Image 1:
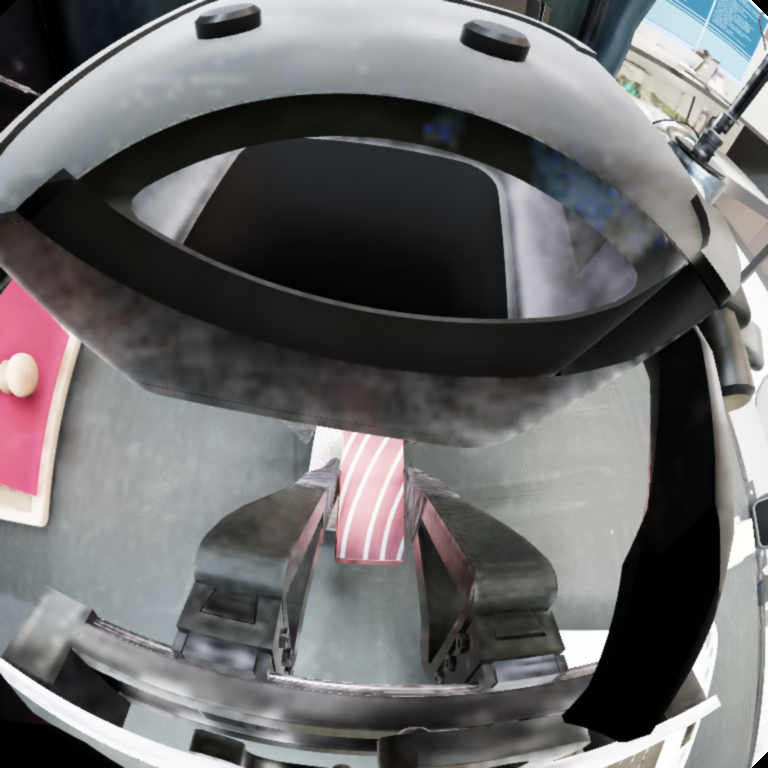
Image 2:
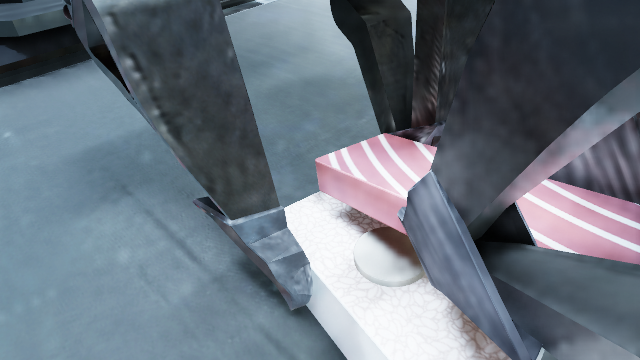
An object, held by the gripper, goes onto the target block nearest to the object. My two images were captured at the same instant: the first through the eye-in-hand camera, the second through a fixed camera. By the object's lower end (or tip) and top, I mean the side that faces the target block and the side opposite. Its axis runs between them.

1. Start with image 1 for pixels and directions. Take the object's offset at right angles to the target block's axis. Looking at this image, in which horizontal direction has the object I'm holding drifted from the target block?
To the right.
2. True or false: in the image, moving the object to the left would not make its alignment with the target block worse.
True
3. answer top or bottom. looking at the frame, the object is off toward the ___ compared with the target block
bottom
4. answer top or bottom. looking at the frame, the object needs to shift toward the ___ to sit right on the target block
top
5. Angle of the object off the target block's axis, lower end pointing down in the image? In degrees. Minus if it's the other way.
+12
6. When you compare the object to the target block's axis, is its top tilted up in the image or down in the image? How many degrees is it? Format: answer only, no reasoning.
12° up
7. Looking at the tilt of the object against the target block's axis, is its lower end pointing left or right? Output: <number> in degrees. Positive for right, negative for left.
-4
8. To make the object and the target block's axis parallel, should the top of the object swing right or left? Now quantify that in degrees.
4° left
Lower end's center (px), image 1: [370, 475]
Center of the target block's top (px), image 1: [350, 454]
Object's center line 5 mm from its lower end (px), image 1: [371, 469]
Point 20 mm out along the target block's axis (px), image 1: [351, 441]
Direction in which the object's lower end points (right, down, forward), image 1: [-0.16, 0.62, 0.77]
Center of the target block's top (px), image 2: [391, 251]
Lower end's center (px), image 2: [459, 221]
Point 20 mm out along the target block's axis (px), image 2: [394, 187]
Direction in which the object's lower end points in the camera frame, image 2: [0.14, 0.90, 0.41]
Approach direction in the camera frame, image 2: [0.07, 0.80, 0.59]
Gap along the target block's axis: 13.2 mm
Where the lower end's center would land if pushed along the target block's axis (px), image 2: [453, 263]
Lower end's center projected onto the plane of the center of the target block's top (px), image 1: [368, 481]
